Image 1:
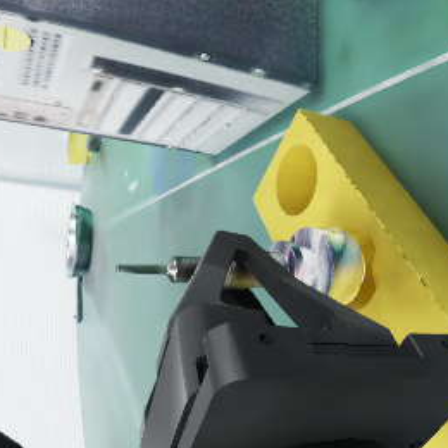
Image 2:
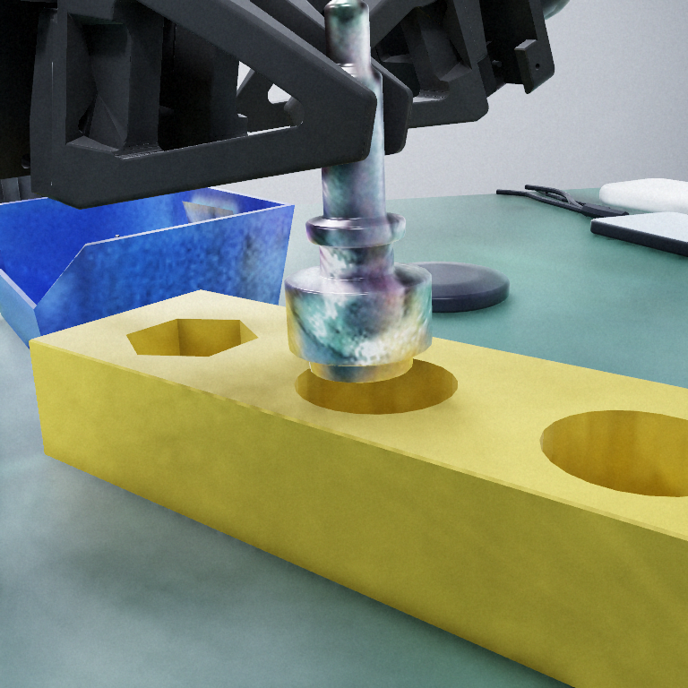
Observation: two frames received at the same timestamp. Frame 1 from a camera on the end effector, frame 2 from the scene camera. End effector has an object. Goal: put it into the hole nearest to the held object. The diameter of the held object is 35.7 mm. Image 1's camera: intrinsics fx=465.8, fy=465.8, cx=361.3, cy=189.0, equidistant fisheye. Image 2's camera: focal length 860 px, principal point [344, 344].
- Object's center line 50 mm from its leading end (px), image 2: [352, 164]
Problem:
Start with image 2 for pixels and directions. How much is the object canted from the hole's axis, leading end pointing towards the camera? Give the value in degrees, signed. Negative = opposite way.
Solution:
1.2
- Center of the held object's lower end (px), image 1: [346, 266]
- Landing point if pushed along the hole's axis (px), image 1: [354, 266]
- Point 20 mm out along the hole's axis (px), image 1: [315, 268]
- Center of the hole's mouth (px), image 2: [375, 382]
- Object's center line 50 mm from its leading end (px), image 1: [253, 269]
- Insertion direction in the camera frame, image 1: [0.74, 0.11, 0.67]
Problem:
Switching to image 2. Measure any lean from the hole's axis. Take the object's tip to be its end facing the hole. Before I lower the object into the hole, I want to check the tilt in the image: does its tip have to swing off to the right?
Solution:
No
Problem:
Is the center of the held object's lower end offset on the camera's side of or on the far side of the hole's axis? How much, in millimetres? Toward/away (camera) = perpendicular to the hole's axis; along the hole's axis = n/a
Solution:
Camera's side, 1.7 mm
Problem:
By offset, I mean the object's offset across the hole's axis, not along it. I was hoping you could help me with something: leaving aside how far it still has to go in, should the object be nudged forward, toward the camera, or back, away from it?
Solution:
back
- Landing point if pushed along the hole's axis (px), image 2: [361, 384]
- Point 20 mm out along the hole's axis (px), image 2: [375, 307]
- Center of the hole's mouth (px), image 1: [348, 268]
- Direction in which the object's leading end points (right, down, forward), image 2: [0.05, 0.95, 0.29]
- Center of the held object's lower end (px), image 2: [361, 366]
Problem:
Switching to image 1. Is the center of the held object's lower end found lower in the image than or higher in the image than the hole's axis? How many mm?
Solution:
Higher, 0.9 mm
